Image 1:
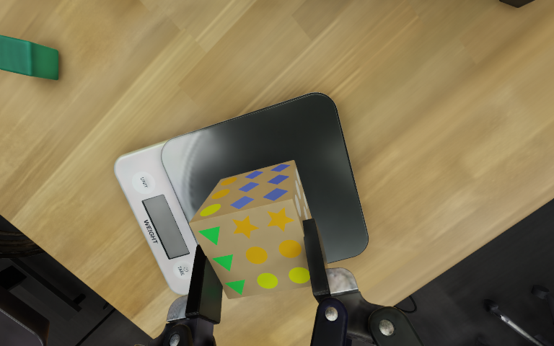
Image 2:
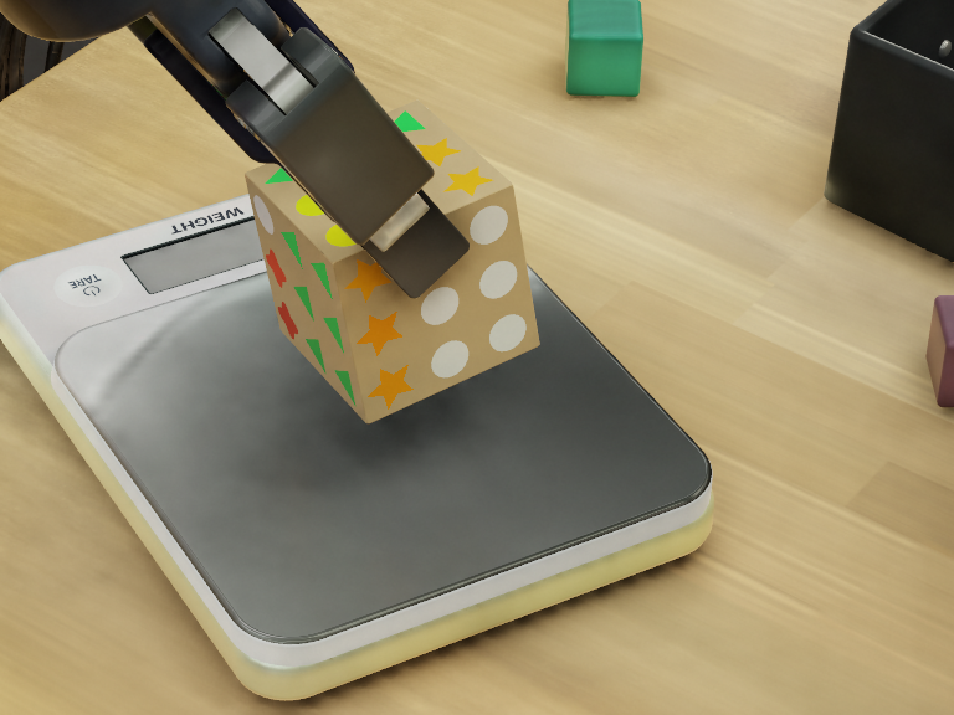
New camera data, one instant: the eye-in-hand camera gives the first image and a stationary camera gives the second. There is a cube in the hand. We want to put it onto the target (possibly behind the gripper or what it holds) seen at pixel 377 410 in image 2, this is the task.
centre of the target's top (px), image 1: (268, 201)
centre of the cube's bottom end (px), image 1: (268, 202)
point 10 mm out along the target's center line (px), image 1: (267, 205)
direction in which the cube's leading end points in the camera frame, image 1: [0.08, -0.39, 0.92]
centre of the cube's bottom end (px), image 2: (408, 338)
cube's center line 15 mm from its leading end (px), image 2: (400, 296)
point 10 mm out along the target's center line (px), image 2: (377, 383)
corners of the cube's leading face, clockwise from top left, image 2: (280, 331), (447, 257), (540, 346), (367, 425)
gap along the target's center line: 27.0 mm
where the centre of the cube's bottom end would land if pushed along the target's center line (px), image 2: (407, 411)
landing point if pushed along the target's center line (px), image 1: (270, 191)
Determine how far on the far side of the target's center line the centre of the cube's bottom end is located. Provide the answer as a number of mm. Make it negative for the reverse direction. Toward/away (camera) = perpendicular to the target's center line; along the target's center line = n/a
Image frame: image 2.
-0.2
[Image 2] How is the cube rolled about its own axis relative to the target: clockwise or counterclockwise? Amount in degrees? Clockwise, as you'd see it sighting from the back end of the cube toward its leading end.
clockwise, 0.5 degrees
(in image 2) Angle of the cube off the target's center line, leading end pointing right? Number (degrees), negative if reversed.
9.9
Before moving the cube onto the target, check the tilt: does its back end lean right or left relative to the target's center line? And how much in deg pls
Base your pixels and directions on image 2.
left, 9.9 degrees
